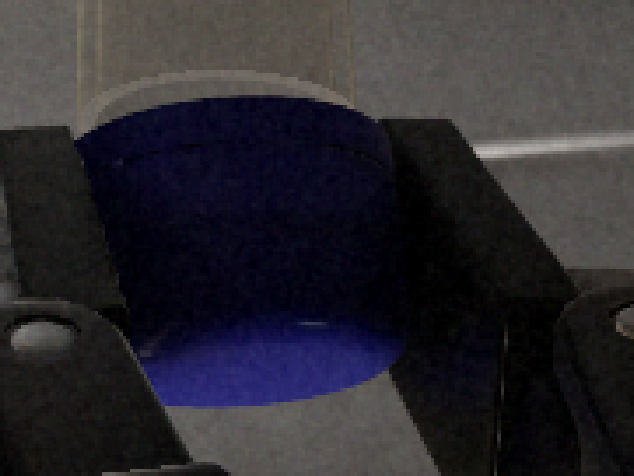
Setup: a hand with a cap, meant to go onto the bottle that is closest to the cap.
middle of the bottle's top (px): [215, 124]
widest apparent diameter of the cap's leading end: 334 px
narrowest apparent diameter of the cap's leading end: 115 px
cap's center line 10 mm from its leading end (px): [232, 264]
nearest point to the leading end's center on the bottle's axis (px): [216, 150]
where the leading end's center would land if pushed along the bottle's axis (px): [220, 131]
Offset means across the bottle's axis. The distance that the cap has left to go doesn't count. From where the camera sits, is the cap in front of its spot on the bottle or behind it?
behind
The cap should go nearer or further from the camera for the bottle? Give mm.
Nearer, 1.8 mm.
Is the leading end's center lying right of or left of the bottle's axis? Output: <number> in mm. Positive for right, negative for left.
+0.4
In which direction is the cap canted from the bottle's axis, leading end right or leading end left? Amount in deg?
left, 4°
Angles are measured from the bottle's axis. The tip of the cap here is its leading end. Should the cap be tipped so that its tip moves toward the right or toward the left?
Its tip should move toward the right.
